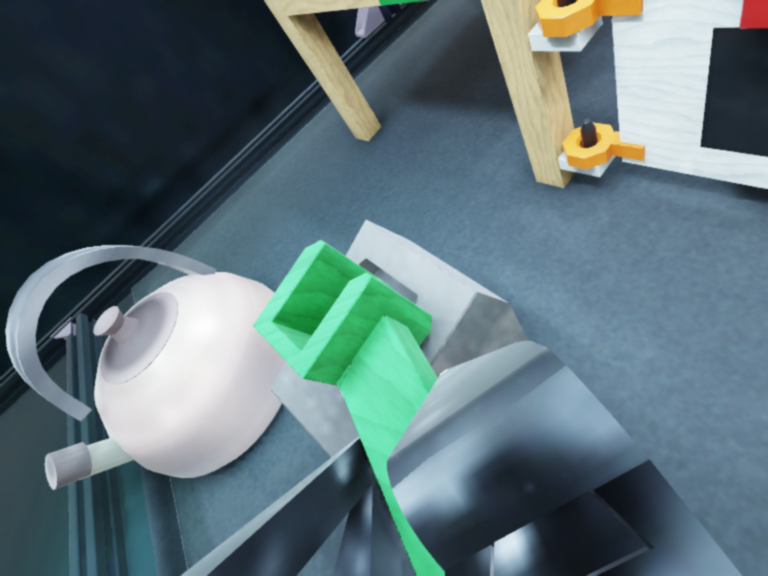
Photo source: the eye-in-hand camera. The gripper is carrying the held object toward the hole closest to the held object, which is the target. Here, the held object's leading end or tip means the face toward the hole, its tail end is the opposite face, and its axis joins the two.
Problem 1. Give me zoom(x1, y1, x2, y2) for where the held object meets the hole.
zoom(290, 210, 610, 530)
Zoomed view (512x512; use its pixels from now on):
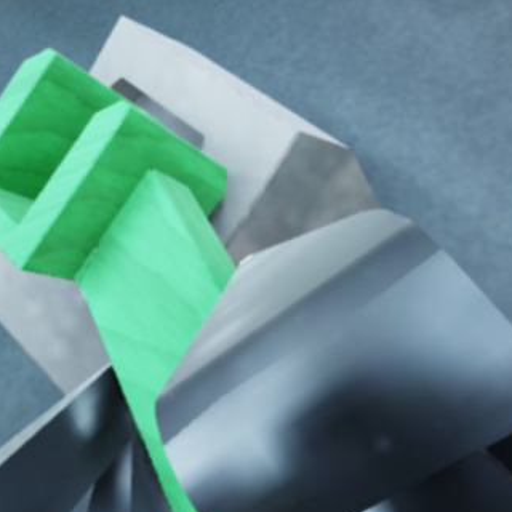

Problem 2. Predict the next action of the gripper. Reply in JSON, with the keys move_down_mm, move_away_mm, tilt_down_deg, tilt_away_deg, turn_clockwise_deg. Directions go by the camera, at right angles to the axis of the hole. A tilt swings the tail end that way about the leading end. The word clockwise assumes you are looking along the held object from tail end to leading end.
{"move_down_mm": -5.9, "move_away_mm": 11.5, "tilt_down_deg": 11, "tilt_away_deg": 1, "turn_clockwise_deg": 1}

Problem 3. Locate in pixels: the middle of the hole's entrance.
(121, 172)

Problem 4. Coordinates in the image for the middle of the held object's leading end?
(153, 204)

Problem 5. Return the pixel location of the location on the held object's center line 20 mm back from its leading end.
(99, 180)

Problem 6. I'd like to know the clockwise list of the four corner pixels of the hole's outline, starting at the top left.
(115, 72), (211, 140), (128, 278), (43, 199)

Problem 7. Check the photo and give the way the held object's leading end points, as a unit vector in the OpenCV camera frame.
[0.48, 0.31, 0.82]

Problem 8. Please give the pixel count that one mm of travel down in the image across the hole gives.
4.7

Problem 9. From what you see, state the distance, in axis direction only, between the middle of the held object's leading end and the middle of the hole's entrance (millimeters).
5

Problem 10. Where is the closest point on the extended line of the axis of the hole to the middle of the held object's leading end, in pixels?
(109, 170)

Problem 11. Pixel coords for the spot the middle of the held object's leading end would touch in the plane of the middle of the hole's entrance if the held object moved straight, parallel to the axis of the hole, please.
(165, 205)
